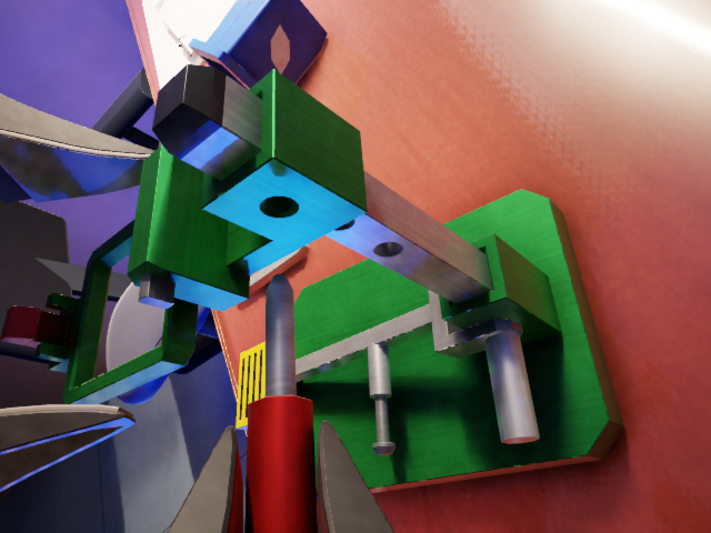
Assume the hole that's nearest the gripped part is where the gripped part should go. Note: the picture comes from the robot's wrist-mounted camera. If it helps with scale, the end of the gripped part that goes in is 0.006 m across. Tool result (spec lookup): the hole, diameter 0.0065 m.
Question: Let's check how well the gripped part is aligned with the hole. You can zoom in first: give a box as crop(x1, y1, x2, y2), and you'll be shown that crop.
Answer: crop(110, 140, 450, 480)
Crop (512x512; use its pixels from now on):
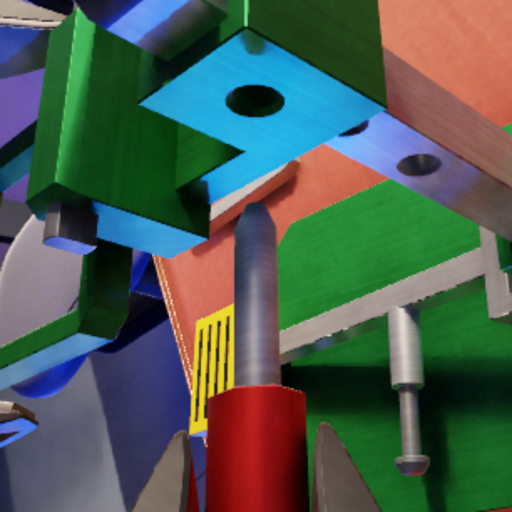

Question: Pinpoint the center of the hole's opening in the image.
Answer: (254, 100)

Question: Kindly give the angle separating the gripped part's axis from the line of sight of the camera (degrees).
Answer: 59

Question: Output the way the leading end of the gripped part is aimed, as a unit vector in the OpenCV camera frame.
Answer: [-0.08, -0.84, 0.53]

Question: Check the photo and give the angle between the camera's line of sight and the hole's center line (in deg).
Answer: 56

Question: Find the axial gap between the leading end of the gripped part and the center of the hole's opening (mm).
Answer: 13.3

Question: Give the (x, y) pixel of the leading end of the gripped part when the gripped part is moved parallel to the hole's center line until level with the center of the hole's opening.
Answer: (255, 127)

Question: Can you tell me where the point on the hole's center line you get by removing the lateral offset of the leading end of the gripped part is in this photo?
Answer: (255, 180)

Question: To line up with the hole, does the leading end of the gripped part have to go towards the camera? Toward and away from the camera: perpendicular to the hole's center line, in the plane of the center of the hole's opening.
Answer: yes

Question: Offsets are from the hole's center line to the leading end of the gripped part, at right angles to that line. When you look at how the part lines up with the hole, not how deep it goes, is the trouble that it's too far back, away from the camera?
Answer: Yes

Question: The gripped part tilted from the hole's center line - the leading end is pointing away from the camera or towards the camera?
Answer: away

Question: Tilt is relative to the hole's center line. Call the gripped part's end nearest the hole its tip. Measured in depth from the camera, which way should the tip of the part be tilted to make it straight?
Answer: Toward the camera

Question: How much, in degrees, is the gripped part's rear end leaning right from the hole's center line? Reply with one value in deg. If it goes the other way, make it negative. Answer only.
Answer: 0

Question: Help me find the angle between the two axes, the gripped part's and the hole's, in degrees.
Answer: 5
